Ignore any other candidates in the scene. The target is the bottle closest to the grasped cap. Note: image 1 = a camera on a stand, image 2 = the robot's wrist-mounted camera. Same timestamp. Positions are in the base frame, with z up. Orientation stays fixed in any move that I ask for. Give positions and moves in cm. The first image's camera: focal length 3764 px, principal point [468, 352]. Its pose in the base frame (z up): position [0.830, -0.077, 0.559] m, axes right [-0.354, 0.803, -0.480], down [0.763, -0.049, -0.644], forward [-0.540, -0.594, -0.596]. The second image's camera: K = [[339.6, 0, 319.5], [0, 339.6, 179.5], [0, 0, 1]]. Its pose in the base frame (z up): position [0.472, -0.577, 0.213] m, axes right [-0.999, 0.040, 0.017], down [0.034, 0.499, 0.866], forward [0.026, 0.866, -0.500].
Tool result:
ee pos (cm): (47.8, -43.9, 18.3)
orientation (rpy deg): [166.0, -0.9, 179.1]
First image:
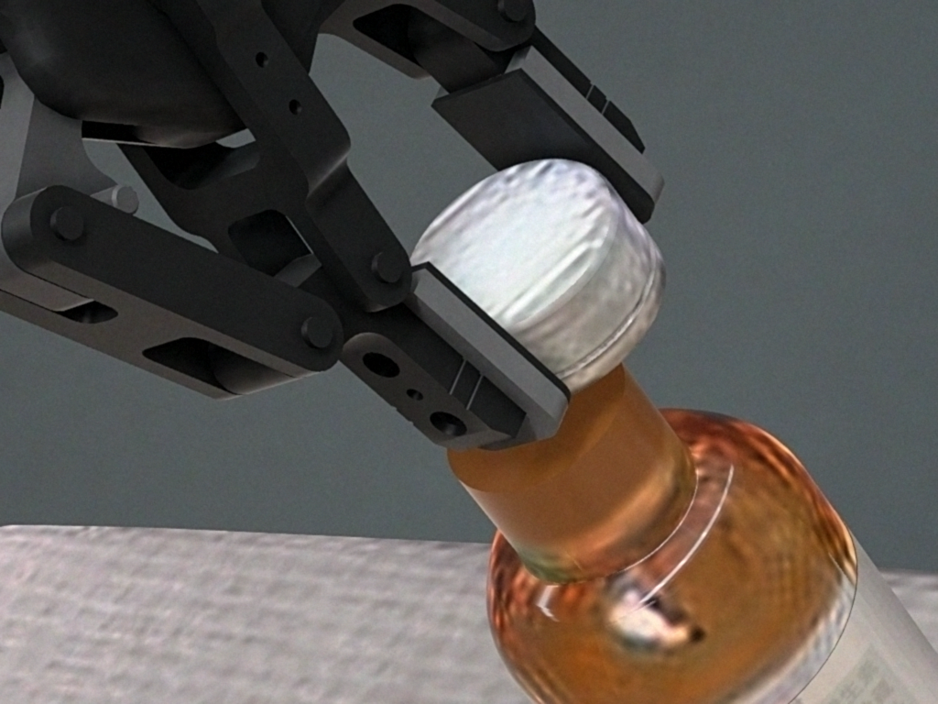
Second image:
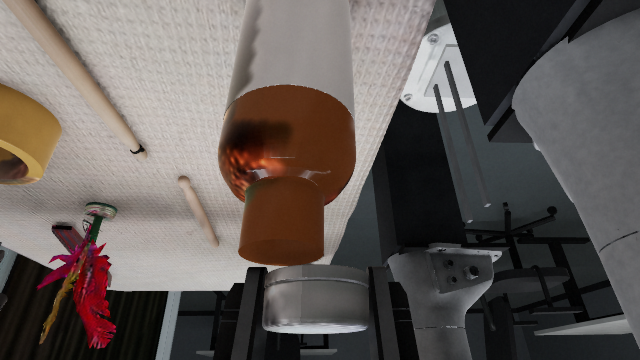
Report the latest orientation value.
[166.0, -0.9, 179.1]
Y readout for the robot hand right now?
-43.9 cm
